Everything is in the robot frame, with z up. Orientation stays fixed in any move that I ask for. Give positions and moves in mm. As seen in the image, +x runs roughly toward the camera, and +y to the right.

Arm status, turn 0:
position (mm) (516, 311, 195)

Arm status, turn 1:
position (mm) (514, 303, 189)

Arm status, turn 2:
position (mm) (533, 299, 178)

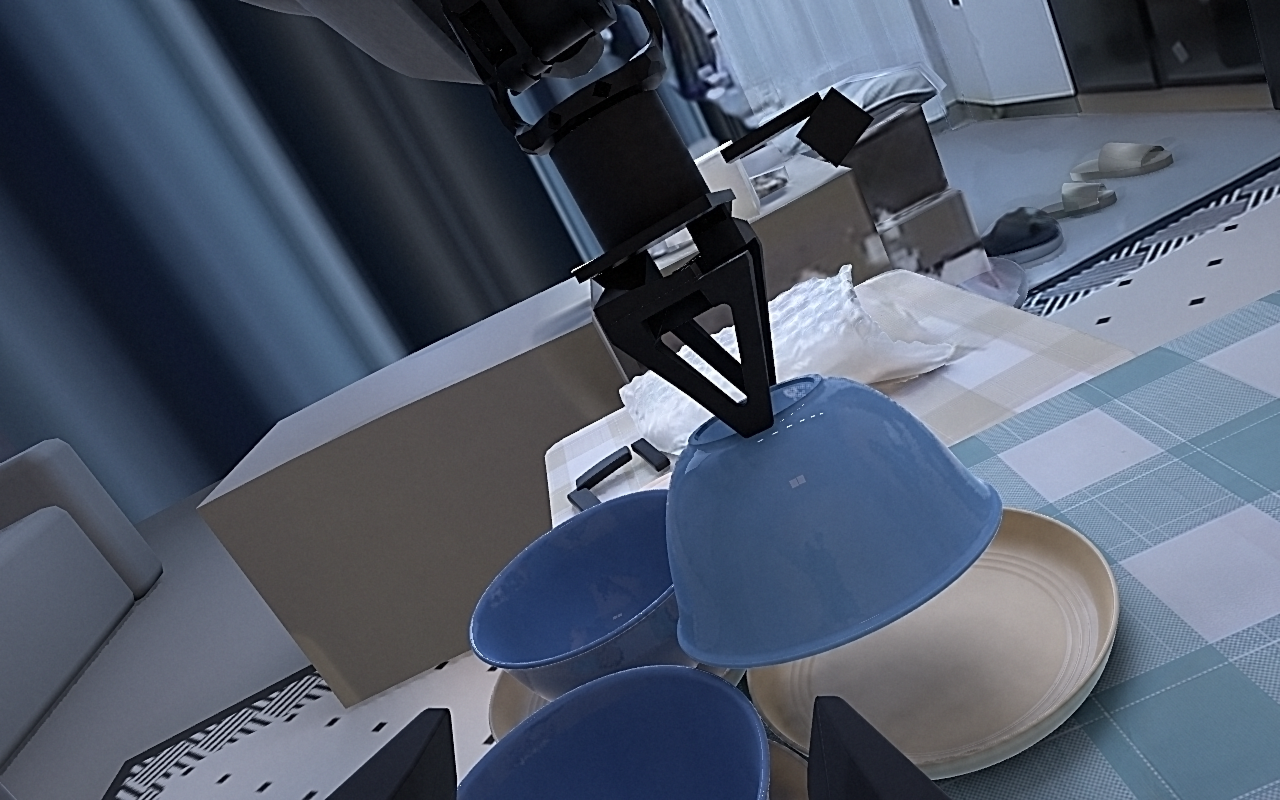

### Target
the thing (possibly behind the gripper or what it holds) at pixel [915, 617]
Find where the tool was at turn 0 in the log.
(516, 311, 195)
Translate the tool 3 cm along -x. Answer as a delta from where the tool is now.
(-30, 0, 0)
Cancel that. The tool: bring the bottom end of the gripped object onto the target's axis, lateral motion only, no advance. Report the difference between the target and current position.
(-27, 24, 0)
